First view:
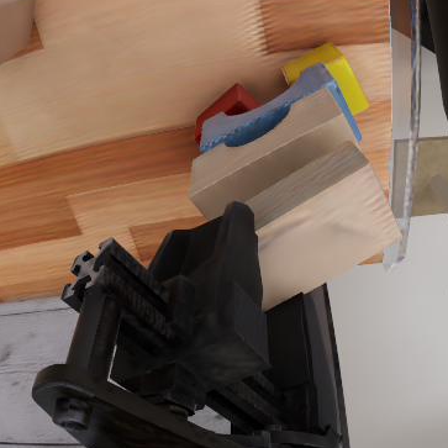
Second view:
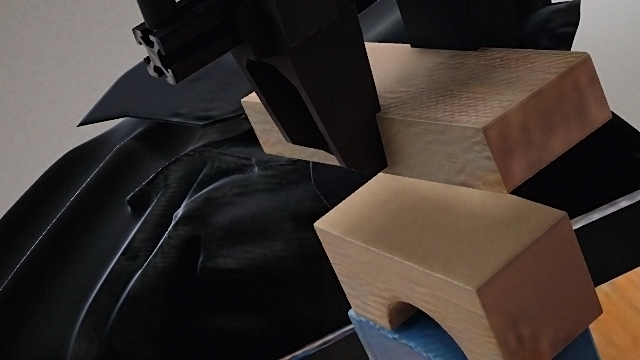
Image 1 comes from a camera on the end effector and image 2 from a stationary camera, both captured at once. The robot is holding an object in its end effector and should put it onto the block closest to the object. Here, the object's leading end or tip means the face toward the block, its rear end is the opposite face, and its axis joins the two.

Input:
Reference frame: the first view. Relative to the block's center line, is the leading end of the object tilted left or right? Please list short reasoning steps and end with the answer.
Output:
Leading end at (238, 253)
10 mm back along its center line: (244, 275)
If it were straight, that would be at (239, 275)
The difference has a component of 5.0 px right
At about 3.49 px/mm, that's 5.0 / 3.49 = 1.4 mm
Its rear end leans asin(1.4 / 10) = 8° that way, so its leading end points left
So: left
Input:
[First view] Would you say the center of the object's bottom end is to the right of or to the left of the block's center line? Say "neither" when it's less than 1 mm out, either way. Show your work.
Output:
Leading end at (238, 253), block at (283, 187)
Gap along the axis ≈ 29.4 mm
Pushed straight on, it lands at (236, 200)
Its miss has a component of 48.3 px left
Scale that way ≈ 2.85 px/mm
Offset = 48.3 / 2.85 = 16.9 mm
So: left
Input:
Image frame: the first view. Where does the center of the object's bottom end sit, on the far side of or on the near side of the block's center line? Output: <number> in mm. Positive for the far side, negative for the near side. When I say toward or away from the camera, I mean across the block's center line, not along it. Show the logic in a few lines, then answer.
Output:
The first view: leading end at (238, 253), block at (283, 187)
The second view: leading end at (422, 137), block at (433, 217)
Let g be the gap along the axis, d the offset away from the first view's camera, and s the offset to the right in the first view
s ≈ -17.0 mm
In the first view it looks 16.6 mm out along the axis: 0.53 g + 0.84 d + 0.09 s = 16.6
In the second view it looks 16.6 mm out along the axis: 0.86 g + 0.05 d + 0.52 s = 16.6
Solving: g = 29.4 mm, d = 3.0 mm
So: +3.0
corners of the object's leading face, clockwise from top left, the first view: (95, 297), (349, 138), (384, 209), (152, 341)
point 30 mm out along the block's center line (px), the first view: (293, 240)
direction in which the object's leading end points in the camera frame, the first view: [-0.13, -0.67, 0.73]
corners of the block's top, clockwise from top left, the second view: (309, 224), (397, 156), (570, 210), (475, 290)
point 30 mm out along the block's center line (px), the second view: (388, 111)
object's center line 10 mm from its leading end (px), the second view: (405, 96)
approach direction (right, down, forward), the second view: [0.36, 0.80, 0.47]
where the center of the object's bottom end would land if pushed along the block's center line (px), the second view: (466, 245)
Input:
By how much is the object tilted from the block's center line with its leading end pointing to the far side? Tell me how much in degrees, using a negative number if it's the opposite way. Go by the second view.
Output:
-8
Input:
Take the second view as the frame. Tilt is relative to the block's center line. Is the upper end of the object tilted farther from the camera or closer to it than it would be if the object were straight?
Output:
farther
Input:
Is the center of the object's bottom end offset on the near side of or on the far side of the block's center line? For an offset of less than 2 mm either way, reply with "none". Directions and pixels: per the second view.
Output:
near side
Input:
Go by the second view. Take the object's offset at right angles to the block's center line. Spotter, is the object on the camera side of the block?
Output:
Yes
